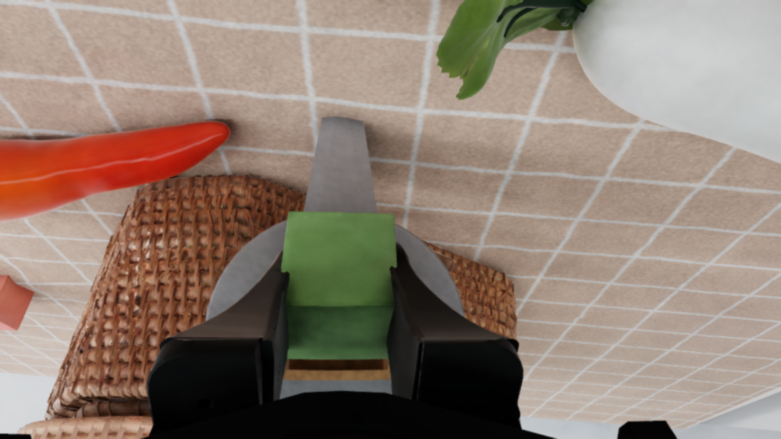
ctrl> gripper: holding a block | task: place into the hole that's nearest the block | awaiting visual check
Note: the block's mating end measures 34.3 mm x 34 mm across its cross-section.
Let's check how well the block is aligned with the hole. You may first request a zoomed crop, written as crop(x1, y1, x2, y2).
crop(230, 200, 430, 400)
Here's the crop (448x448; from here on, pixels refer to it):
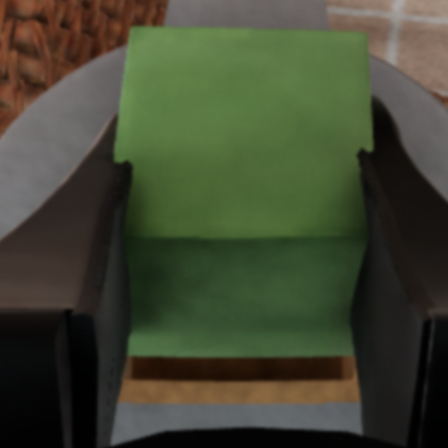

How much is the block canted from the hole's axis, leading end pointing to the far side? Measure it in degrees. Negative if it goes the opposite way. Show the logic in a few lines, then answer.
Leading end at [246, 257]
30 mm back along its center line: [246, 143]
If it were straight, that would be at [250, 176]
The difference has a component of 33.6 px to the far side
At about 6.73 px/mm, that's 33.6 / 6.73 = 5.0 mm
Its back end leans asin(5.0 / 30) = 10° that way, so its leading end points to the near side
Answer: -10

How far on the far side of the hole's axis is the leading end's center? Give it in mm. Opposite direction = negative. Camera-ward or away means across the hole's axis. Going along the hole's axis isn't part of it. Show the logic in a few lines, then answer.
Leading end at [246, 257], hole at [241, 268]
Gap along the axis ≈ 10.9 mm
Pushed straight in, it lands at [244, 281]
Its miss has a component of 12.7 px to the near side
Scale that way ≈ 5.89 px/mm
Offset = 12.7 / 5.89 = 2.2 mm
Answer: -2.2

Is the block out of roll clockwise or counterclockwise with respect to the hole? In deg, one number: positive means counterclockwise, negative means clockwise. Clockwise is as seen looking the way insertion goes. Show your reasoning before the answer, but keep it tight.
Across its leading end, its midline runs from [135, 256] to [354, 258]
Matched to the hole, that would run from [135, 257] to [354, 257]
So it's rolled about 0°
Answer: 0

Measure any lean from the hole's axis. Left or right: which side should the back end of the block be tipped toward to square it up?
Right

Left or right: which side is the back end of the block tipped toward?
Left

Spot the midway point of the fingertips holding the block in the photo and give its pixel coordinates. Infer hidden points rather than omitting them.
[245, 178]

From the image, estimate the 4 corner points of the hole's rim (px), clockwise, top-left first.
[135, 164], [351, 168], [356, 381], [120, 381]

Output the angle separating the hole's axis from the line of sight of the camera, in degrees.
20

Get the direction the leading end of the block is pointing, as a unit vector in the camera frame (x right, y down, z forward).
[-0.07, 0.64, 0.76]

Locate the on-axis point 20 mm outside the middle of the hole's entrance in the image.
[244, 221]
